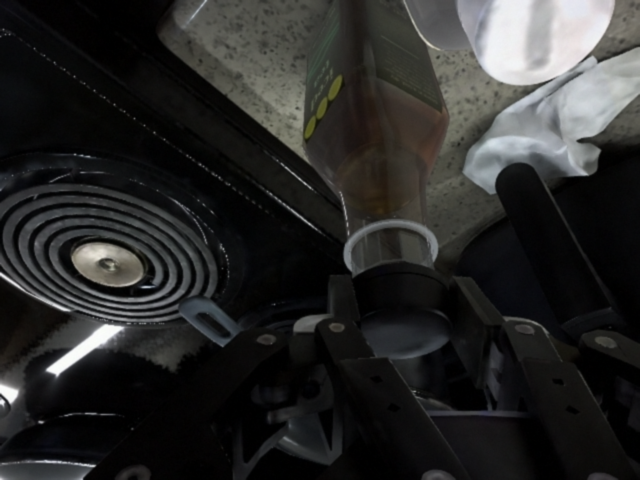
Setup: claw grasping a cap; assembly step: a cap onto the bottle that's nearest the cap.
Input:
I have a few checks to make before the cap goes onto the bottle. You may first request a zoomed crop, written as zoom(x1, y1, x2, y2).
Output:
zoom(320, 210, 490, 380)
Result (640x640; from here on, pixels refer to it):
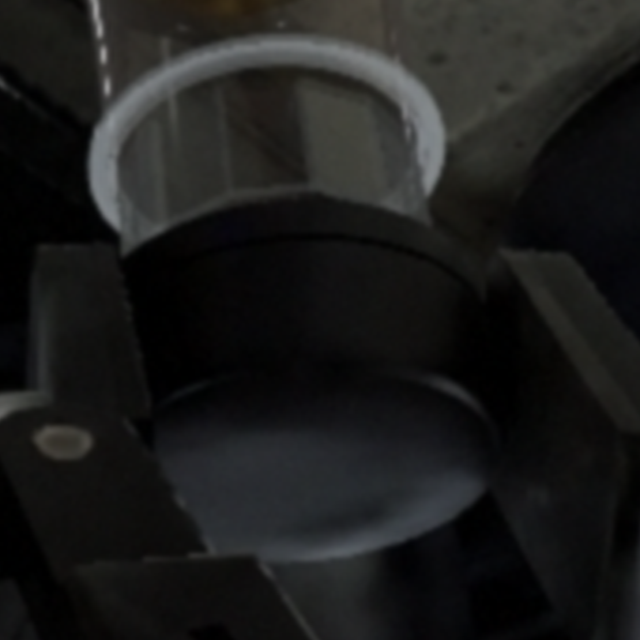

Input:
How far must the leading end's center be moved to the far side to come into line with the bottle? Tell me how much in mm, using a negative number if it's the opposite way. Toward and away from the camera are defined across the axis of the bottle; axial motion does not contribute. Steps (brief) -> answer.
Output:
Leading end at (280, 313), bottle at (279, 283)
Gap along the axis ≈ 8.5 mm
Pushed straight on, it lands at (271, 245)
Its miss has a component of 38.6 px to the near side
Scale that way ≈ 5.87 px/mm
Offset = 38.6 / 5.87 = 6.6 mm
So: 6.6

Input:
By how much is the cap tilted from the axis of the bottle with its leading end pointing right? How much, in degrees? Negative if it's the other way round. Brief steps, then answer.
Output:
Leading end at (280, 313)
10 mm back along its center line: (292, 400)
If it were straight, that would be at (291, 398)
The difference has a component of 0.6 px right
At about 10.63 px/mm, that's 0.6 / 10.63 = 0.1 mm
Its tail end leans asin(0.1 / 10) = 1° that way, so its leading end points left
So: -1

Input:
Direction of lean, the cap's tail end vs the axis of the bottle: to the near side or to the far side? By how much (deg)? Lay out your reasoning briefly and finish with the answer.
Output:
If it were straight, the cap would be seen about 54° from end-on
It's seen about 56° from end-on
Its tail end leans 56 - 54 = 2° to the far side, so its leading end points to the near side
So: Far side, 2°
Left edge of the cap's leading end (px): (86, 335)
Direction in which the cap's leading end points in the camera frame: [-0.01, -0.75, 0.66]
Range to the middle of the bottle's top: 19.0 cm
